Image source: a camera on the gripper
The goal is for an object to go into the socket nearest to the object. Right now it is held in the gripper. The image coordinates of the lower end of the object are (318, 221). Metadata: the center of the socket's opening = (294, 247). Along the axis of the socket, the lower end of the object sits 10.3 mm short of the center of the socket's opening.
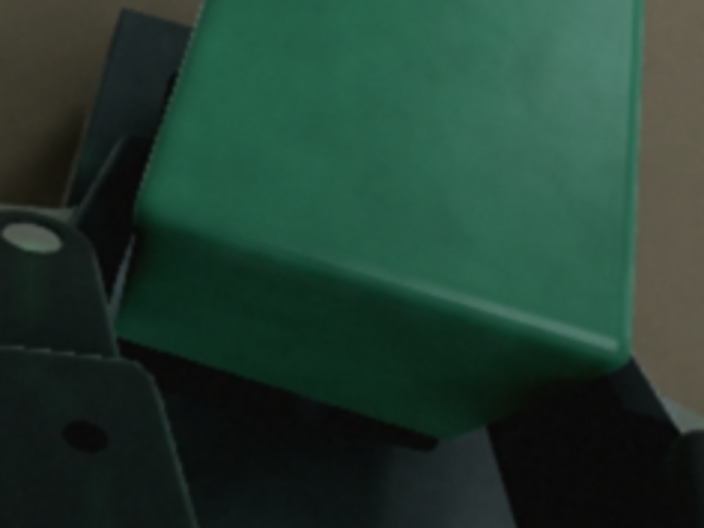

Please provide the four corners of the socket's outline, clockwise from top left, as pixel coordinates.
(171, 69), (447, 147), (438, 455), (100, 375)
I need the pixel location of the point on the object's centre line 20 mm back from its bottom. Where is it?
(353, 171)
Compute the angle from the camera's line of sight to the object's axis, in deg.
24
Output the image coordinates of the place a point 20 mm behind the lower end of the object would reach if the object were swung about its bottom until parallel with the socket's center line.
(368, 167)
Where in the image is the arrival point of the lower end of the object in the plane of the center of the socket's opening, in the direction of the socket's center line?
(296, 245)
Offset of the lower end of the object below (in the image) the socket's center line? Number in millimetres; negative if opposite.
-0.4
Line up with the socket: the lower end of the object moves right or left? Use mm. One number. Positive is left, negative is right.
0.2
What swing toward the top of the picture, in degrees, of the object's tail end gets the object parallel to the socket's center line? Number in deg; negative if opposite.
2
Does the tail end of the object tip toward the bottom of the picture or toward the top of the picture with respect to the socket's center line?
down
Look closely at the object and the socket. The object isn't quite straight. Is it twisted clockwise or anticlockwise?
clockwise
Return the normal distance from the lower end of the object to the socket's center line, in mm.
0.5
